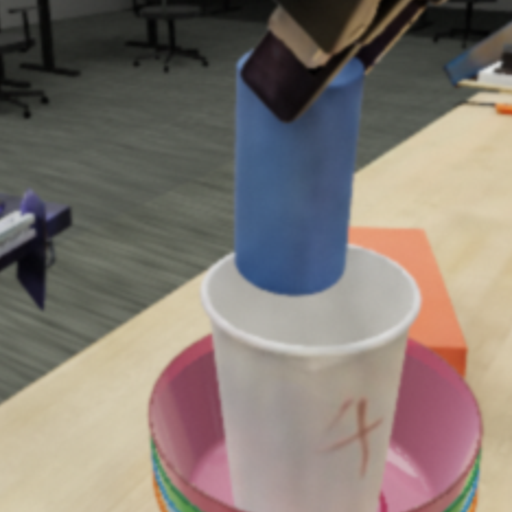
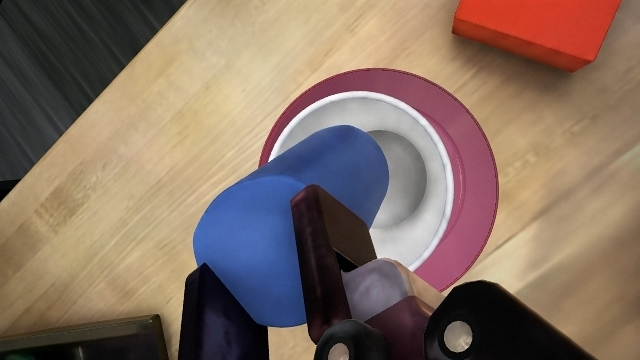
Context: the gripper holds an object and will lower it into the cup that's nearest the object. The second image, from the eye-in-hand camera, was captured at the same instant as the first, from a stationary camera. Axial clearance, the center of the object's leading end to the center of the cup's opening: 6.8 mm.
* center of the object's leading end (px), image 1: [289, 260]
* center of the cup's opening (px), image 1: [309, 285]
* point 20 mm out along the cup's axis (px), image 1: [310, 233]
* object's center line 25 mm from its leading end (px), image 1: [294, 201]
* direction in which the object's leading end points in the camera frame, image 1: [-0.04, 0.89, 0.46]
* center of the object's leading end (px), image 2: [338, 174]
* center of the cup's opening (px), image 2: [353, 193]
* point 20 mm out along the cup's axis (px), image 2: [344, 197]
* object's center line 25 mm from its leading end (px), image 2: [323, 192]
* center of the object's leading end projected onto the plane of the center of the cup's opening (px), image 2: [342, 173]
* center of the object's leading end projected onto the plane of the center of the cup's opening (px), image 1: [289, 278]

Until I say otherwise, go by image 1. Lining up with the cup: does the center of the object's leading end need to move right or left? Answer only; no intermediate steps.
right

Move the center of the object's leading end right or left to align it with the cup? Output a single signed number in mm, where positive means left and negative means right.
-7.0

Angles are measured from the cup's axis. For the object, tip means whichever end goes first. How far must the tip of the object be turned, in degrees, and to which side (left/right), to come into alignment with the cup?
3 degrees, right

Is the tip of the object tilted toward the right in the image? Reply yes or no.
no

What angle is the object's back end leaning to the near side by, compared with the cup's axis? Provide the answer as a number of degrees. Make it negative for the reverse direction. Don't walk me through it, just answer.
11

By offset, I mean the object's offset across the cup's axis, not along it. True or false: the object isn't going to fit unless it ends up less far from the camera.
True

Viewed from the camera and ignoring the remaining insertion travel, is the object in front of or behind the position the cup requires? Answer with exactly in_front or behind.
behind

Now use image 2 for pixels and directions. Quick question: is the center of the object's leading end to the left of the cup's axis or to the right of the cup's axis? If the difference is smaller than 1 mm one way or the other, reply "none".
left

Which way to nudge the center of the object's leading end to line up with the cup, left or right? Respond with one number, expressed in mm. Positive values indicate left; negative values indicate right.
-4.6
